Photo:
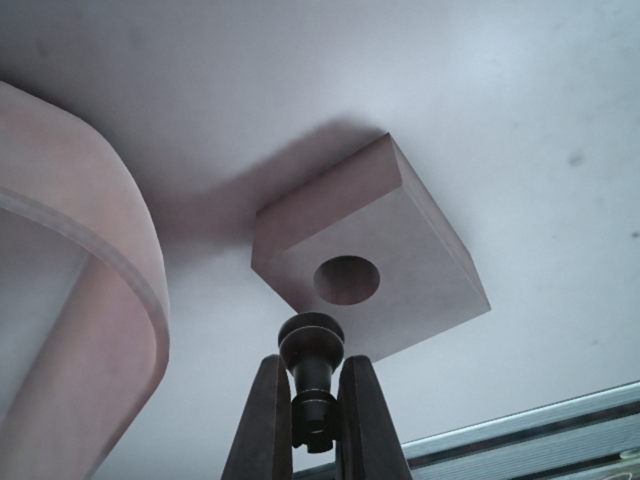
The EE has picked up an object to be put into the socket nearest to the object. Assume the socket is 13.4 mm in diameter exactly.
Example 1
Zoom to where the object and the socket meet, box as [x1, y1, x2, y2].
[130, 150, 450, 470]
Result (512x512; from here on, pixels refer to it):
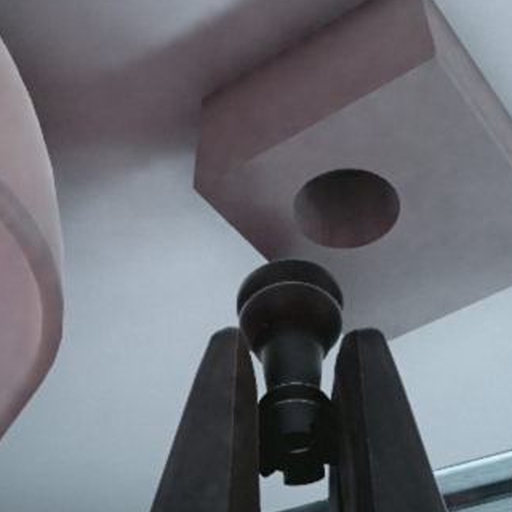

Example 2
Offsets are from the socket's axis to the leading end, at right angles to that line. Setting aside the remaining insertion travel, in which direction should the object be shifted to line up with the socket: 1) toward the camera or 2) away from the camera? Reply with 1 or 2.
1

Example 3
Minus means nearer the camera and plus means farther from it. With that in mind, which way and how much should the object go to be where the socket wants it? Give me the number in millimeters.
-5.4 mm

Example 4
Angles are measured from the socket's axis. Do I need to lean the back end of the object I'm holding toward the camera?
No.

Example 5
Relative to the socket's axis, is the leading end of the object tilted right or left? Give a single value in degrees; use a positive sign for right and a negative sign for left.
-1
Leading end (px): [289, 296]
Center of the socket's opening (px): [346, 210]
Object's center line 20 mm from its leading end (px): [295, 436]
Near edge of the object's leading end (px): [286, 256]
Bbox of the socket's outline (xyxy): [292, 168, 400, 248]
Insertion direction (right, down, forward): [-0.03, -0.62, 0.78]
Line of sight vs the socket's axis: 43°
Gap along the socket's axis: 8.6 mm
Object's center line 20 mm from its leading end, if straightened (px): [293, 445]
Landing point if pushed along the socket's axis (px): [288, 245]
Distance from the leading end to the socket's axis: 9.2 mm
